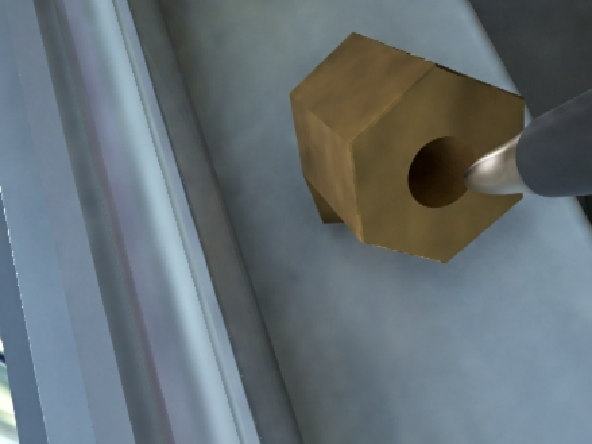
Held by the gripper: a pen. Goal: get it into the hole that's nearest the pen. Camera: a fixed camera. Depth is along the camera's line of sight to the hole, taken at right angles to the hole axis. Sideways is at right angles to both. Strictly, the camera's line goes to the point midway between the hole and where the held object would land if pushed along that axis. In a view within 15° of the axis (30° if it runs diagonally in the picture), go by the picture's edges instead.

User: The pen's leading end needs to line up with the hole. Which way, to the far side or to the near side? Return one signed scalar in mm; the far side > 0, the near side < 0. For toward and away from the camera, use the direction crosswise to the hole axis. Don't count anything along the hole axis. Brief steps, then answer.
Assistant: Leading end at [473, 179], hole at [442, 173]
Gap along the axis ≈ 10.3 mm
Pushed straight in, it lands at [444, 160]
Its miss has a component of 4.8 px to the near side
Scale that way ≈ 5.05 px/mm
Offset = 4.8 / 5.05 = 1.0 mm
Answer: 1.0

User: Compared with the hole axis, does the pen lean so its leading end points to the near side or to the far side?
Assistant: far side

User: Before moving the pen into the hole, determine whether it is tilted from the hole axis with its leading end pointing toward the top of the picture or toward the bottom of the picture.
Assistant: down
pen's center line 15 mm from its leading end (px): [520, 165]
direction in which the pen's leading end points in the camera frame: [-0.13, -0.11, 0.99]
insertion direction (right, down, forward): [-0.23, -0.51, 0.83]
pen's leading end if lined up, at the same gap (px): [470, 192]
